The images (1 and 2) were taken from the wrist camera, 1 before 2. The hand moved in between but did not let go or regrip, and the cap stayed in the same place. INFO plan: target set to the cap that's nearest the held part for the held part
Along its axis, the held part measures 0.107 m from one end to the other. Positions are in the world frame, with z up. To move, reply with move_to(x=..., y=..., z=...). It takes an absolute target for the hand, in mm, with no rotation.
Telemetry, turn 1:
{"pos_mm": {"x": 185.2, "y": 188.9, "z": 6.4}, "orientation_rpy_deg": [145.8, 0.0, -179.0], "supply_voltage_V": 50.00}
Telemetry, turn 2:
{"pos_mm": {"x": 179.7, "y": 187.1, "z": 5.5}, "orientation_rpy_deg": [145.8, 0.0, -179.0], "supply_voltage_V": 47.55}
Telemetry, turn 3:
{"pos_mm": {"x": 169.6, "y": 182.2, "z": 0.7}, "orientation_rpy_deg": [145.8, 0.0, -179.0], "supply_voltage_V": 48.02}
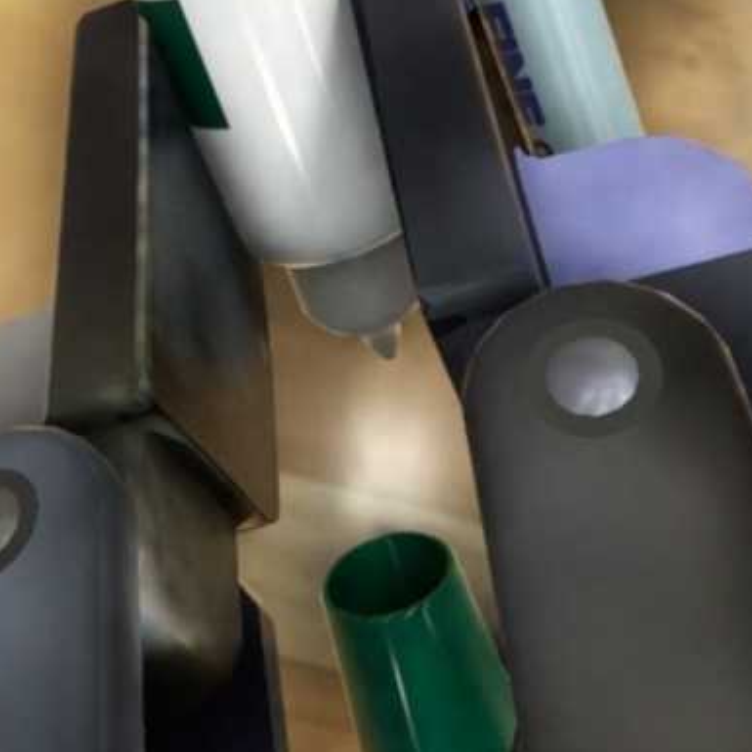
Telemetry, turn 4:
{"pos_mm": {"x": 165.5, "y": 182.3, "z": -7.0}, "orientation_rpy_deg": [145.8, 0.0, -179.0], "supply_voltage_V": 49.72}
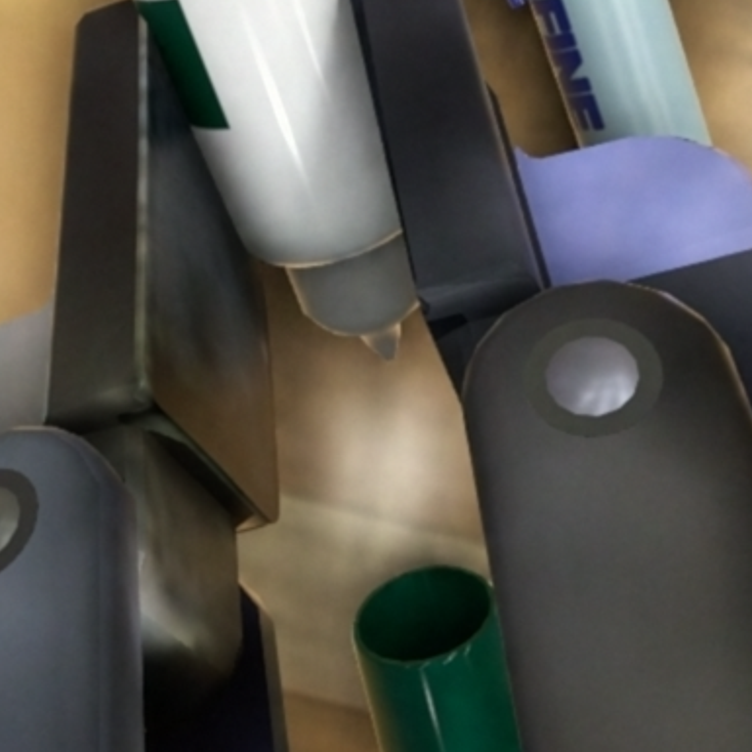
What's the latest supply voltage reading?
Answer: 49.72 V
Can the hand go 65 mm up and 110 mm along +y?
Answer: move_to(x=165.5, y=292.3, z=58.0)
